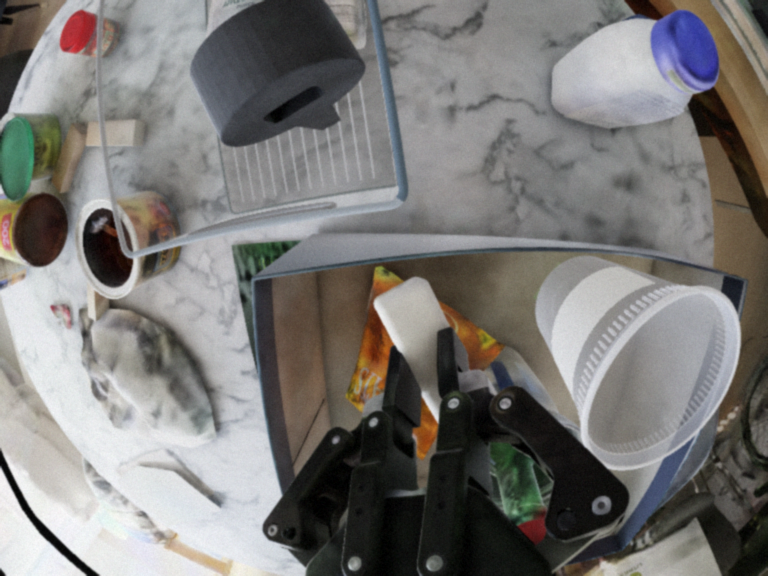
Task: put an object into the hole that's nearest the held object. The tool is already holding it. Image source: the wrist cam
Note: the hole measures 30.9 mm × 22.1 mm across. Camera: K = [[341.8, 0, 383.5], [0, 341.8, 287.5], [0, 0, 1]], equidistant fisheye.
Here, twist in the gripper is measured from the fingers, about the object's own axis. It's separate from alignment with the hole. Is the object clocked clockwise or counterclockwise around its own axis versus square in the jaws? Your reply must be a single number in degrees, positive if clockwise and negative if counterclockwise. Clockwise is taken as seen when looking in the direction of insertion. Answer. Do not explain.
28
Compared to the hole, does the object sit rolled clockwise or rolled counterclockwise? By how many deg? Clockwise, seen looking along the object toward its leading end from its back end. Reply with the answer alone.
17 degrees clockwise
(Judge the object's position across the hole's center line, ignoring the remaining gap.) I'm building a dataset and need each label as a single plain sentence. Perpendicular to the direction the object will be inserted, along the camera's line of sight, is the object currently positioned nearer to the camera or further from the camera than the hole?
It is positioned nearer to the camera.
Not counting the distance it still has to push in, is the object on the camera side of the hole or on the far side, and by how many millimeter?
On the camera side, 18.7 mm.
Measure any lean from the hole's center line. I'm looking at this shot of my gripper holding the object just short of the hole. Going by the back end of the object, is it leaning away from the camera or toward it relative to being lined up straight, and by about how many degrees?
Toward the camera, 4°
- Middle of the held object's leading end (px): [397, 287]
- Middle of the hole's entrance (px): [294, 105]
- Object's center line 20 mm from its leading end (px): [415, 324]
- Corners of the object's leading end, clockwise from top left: [371, 297], [415, 273], [424, 277], [376, 303]
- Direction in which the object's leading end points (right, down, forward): [-0.45, -0.87, -0.20]
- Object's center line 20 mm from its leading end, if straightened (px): [416, 323]
